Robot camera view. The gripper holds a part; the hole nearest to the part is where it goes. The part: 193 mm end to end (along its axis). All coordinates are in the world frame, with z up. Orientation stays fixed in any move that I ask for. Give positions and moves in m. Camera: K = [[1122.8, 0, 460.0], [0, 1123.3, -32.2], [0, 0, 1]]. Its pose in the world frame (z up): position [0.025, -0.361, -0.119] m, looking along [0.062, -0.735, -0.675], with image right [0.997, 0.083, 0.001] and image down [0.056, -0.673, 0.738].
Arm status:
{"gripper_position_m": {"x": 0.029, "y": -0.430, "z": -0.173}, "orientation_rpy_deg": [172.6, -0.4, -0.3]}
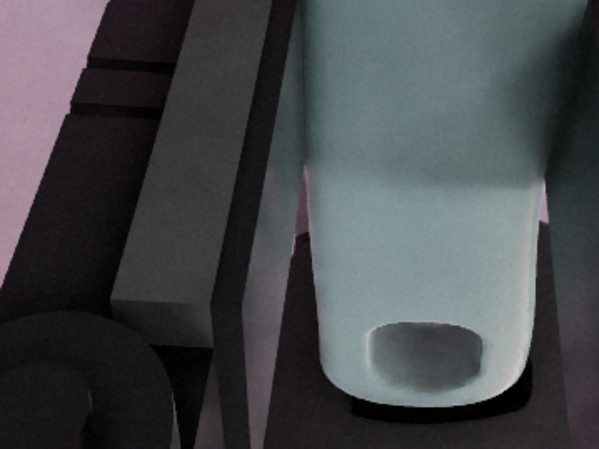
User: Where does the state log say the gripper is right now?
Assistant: {"x": 0.029, "y": -0.430, "z": -0.173}

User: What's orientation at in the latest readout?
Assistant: [172.6, -0.4, -0.3]

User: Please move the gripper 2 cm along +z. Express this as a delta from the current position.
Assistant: {"x": 0.000, "y": 0.000, "z": 0.020}
